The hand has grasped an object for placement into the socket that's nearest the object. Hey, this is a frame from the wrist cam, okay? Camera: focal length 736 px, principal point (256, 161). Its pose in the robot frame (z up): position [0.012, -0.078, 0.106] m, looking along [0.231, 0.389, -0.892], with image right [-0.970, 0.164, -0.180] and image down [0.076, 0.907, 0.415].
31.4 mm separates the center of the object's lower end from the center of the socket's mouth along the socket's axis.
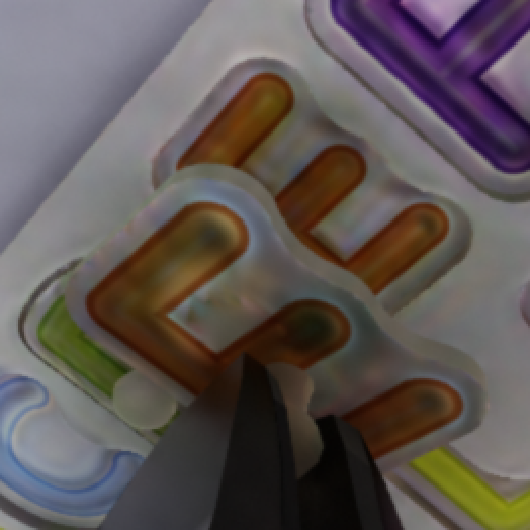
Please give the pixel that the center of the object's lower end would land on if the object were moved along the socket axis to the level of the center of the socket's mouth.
(307, 208)

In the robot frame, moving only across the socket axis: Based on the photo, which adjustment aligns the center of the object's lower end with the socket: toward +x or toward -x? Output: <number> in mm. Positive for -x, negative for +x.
-0.1

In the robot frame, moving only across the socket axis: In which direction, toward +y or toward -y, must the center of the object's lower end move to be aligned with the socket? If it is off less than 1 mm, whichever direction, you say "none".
none

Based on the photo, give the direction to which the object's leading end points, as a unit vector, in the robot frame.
[-0.04, -0.13, -0.99]

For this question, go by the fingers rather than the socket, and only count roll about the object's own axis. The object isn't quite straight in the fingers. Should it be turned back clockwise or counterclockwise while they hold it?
It should be turned back clockwise, 2 degrees.

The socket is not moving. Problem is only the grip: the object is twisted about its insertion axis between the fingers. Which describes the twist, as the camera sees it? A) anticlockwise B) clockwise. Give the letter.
A

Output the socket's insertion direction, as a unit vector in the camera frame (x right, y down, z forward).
[0.18, -0.42, 0.89]

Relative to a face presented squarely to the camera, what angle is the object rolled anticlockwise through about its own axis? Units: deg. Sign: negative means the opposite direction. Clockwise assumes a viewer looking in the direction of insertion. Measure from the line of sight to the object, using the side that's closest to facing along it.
-32

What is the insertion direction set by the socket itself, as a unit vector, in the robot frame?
[0.00, 0.00, -1.00]

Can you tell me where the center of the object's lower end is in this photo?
(275, 336)

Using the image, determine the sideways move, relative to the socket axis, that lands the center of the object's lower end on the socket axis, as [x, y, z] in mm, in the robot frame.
[0.1, 0.0, 0.0]

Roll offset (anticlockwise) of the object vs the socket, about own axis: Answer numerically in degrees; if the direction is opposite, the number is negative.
-4

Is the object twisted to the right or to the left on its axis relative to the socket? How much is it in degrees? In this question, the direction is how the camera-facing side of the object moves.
right, 4 deg

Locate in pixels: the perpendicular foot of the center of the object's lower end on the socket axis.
(274, 336)

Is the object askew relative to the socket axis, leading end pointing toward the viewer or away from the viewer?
toward

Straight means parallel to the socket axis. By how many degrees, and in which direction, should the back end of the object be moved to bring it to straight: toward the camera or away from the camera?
8°, toward the camera
